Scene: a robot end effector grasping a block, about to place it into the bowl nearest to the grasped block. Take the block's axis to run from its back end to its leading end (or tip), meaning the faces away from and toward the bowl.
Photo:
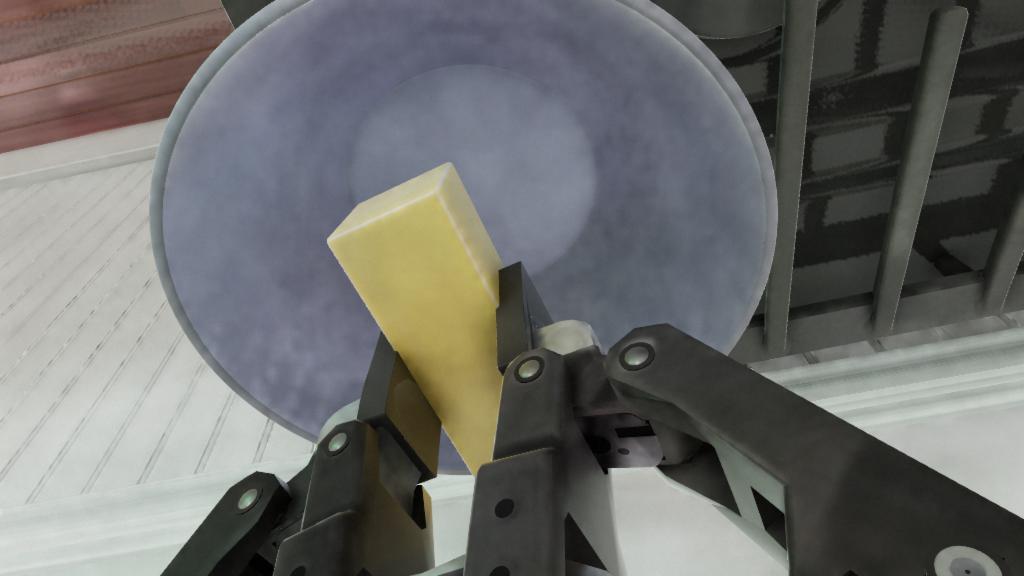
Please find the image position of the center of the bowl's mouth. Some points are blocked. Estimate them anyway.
(476, 292)

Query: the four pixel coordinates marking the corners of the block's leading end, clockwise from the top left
(356, 204), (451, 159), (577, 411), (496, 442)

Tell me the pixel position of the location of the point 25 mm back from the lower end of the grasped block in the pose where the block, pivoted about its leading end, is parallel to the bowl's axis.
(477, 384)

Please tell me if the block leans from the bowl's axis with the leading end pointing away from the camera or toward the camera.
away

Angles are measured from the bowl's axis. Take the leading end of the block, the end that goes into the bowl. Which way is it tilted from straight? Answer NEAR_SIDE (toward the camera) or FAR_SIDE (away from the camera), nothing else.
FAR_SIDE

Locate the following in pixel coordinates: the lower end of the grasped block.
(476, 316)

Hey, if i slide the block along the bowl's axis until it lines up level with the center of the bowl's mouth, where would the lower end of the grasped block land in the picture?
(476, 293)

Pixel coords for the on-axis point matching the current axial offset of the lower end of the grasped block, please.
(476, 315)

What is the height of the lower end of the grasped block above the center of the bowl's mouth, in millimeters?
10.1 mm

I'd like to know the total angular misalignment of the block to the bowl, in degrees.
13°
